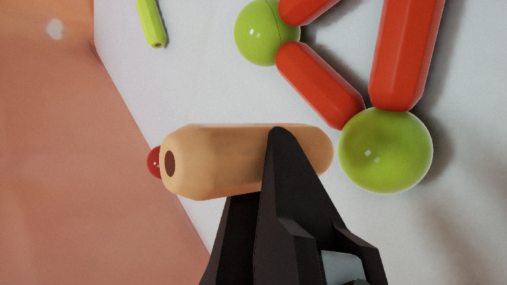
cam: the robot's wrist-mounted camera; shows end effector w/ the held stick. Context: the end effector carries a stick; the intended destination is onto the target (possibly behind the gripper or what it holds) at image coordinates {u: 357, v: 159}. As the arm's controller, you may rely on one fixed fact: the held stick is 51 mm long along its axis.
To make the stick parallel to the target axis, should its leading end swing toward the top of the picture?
yes
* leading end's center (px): (318, 151)
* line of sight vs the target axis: 36°
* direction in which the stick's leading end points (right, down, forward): [0.79, -0.04, 0.61]
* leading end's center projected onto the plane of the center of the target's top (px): (352, 141)
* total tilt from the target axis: 8°
